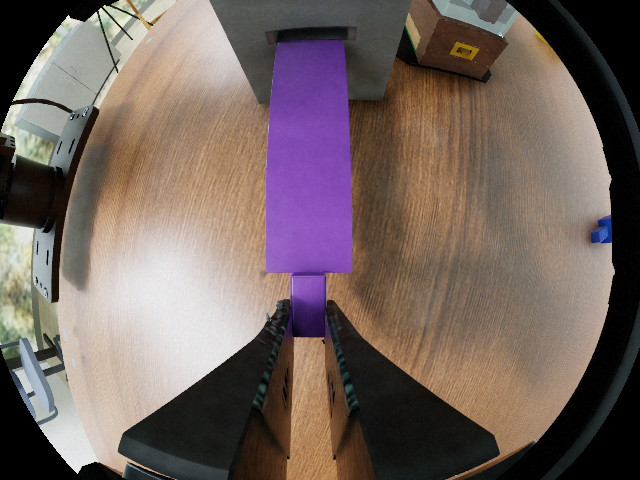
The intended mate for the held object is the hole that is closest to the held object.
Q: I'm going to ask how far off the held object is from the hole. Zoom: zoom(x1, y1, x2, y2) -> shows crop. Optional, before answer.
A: zoom(160, 0, 530, 370)
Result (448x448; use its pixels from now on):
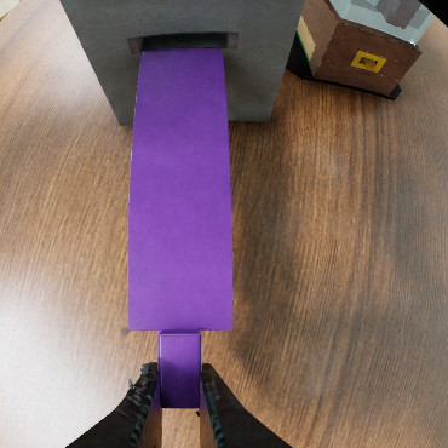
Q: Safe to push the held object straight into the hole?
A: Not yet. Tilt the held object's rear end 5 deg toward the camera, pivoting on its leading end. Turn it 3 deg counterclockwise, as seen from its rear end. Move the held object 3.6 mm toward the camera. Then push it straight in.
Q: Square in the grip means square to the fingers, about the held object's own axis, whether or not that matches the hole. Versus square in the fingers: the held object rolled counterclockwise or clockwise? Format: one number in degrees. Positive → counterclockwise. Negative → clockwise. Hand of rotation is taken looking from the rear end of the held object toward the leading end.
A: 1
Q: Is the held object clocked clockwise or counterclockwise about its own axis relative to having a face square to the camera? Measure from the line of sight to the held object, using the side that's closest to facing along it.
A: Counterclockwise
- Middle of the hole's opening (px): (182, 41)
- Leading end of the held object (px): (182, 49)
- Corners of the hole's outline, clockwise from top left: (136, 38), (228, 33), (227, 47), (139, 52)
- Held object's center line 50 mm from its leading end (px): (180, 141)
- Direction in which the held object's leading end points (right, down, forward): [0.00, -1.00, -0.02]
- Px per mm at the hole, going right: 2.4
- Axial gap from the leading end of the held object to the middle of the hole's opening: 1.7 mm
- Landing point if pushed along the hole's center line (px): (182, 47)
